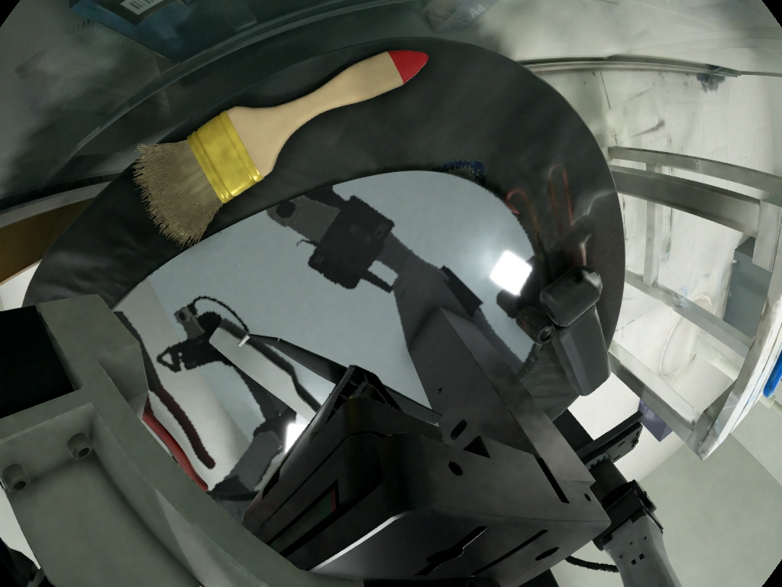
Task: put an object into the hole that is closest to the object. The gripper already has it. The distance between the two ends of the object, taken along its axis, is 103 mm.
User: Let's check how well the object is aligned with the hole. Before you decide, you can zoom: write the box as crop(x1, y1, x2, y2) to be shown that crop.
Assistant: crop(350, 350, 480, 480)
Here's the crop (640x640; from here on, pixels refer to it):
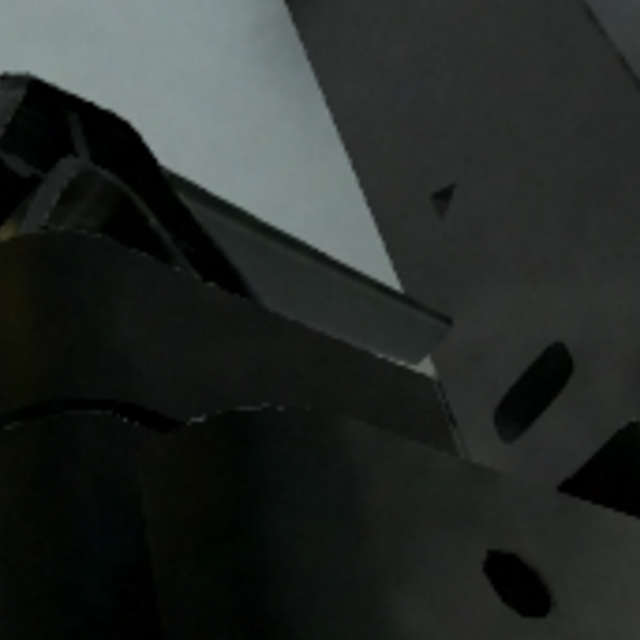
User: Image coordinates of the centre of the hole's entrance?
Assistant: (532, 393)
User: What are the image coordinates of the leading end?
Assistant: (431, 342)
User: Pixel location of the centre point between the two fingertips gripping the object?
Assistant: (31, 153)
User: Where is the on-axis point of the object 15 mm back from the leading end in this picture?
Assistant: (321, 296)
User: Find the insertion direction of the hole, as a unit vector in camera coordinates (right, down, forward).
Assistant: [0.84, 0.41, 0.35]
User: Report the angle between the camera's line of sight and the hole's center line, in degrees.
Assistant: 50°
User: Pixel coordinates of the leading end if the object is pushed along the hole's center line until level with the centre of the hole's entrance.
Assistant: (520, 366)
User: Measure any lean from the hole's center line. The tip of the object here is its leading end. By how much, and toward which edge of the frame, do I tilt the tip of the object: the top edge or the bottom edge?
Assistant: 5° toward the top edge
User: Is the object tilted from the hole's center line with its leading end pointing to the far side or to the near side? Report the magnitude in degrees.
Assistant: far side, 1°
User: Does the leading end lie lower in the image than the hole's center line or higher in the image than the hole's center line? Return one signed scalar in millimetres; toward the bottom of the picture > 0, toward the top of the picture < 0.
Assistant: -2
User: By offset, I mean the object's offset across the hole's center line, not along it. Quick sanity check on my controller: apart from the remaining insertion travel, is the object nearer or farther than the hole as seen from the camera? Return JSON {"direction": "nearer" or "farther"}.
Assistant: {"direction": "farther"}
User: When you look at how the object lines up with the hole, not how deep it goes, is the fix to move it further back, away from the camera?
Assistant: No
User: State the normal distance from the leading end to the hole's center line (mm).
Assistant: 4 mm
